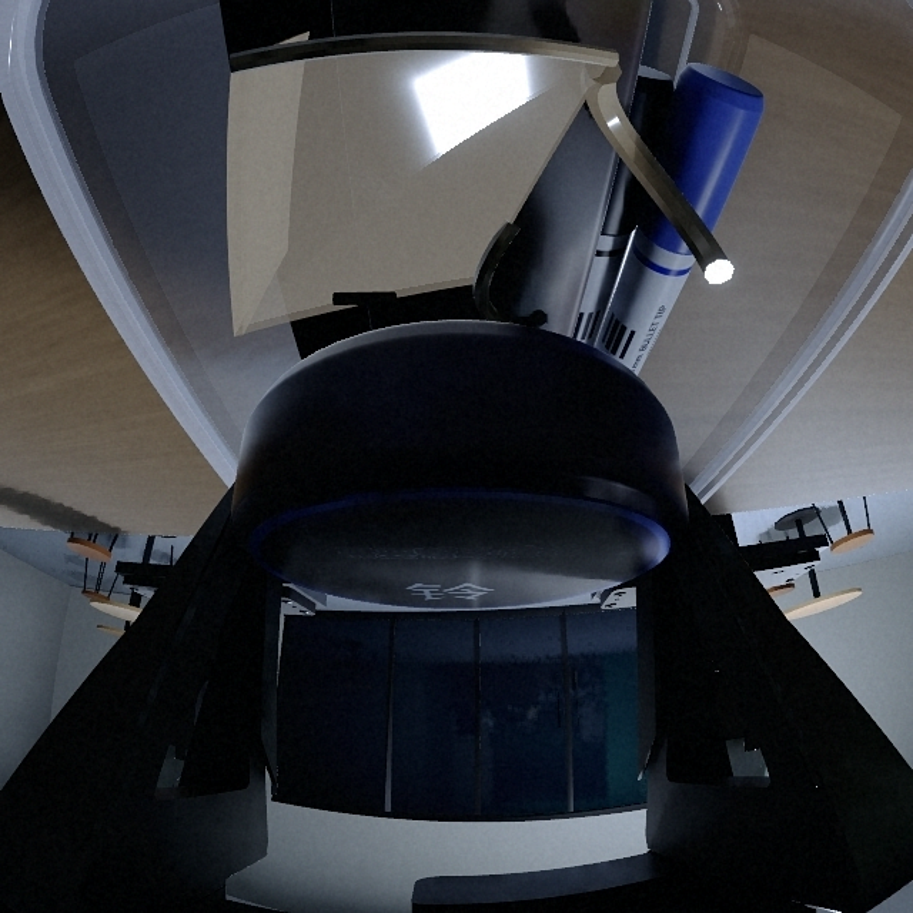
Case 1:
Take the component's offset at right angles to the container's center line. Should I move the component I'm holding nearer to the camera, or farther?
I should move it farther.
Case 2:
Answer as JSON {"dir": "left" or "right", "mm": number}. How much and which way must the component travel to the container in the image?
{"dir": "right", "mm": 5.1}
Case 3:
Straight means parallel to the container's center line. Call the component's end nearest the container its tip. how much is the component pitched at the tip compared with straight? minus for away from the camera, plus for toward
+3.9°
